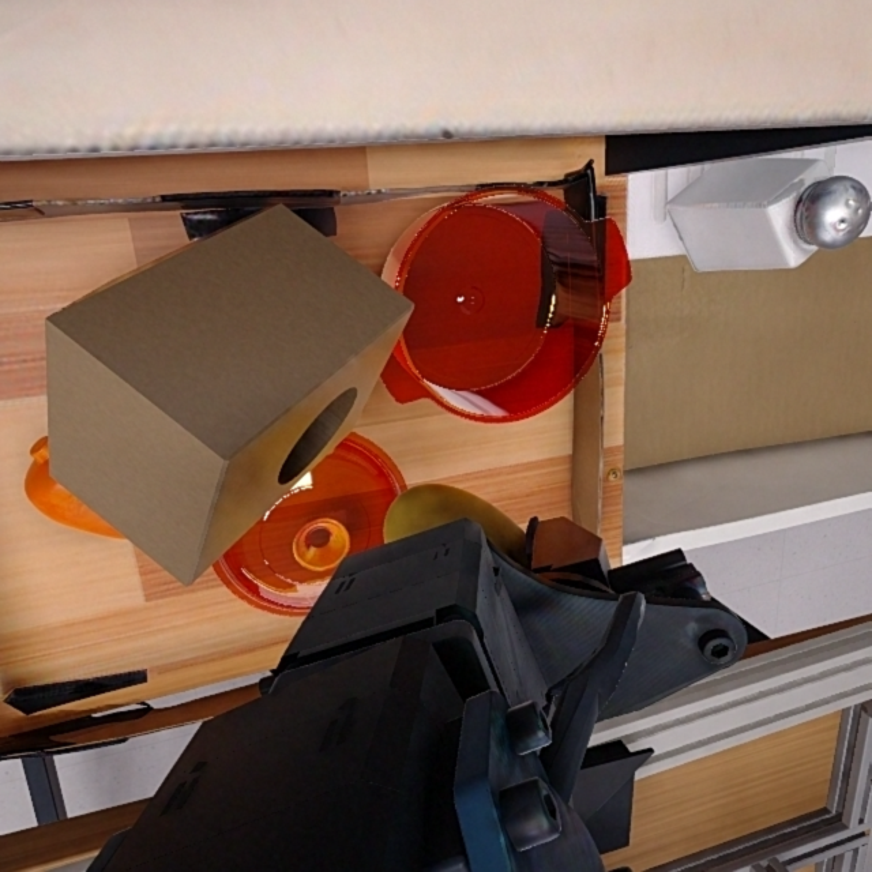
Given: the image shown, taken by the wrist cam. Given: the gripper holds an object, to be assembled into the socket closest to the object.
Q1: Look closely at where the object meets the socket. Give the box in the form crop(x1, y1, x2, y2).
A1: crop(210, 370, 460, 620)
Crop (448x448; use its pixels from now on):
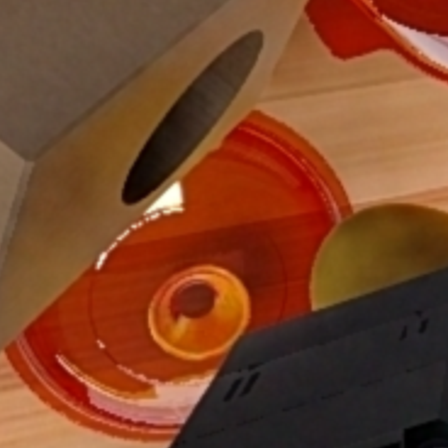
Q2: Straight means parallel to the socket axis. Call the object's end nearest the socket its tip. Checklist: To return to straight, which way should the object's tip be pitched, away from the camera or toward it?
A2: The tip should be pitched 10.1° toward the camera.
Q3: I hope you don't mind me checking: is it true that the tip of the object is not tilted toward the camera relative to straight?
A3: Yes
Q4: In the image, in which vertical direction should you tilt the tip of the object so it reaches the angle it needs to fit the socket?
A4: Down
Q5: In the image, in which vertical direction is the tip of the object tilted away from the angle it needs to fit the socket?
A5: Up
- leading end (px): [333, 231]
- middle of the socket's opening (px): [193, 119]
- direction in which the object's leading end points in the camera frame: [-0.73, -0.63, 0.25]
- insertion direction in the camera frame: [-0.79, -0.61, 0.07]
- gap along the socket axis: 28.4 mm
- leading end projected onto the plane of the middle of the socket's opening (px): [187, 116]
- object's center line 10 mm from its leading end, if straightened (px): [385, 272]
